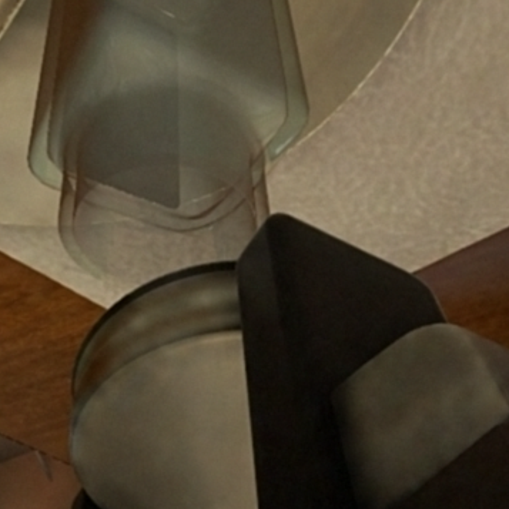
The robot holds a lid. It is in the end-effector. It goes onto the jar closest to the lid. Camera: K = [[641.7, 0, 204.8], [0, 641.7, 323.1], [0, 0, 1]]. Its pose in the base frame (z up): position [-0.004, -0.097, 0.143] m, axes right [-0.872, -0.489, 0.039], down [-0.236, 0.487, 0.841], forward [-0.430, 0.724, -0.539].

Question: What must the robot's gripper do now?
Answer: Tilt the lid's back end 18° to the far side, pivoting on its leading end. Move the lid 9.9 mm left and 8.7 mm to the far side. Then guide it straight on.
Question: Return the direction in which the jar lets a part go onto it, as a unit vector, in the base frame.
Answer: [0.00, 0.00, -1.00]
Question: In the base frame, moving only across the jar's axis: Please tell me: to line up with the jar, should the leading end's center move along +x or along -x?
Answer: +x
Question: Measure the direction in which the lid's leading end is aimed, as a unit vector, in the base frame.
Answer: [-0.16, 0.27, -0.95]
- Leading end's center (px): (236, 392)
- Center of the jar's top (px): (165, 234)
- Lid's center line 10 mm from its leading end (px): (241, 450)
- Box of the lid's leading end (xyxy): [73, 256, 399, 491]
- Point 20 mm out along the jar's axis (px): (166, 330)
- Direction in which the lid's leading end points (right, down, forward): [-0.03, -0.63, 0.78]
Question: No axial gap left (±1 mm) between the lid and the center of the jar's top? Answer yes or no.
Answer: No
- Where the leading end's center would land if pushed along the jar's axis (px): (222, 197)
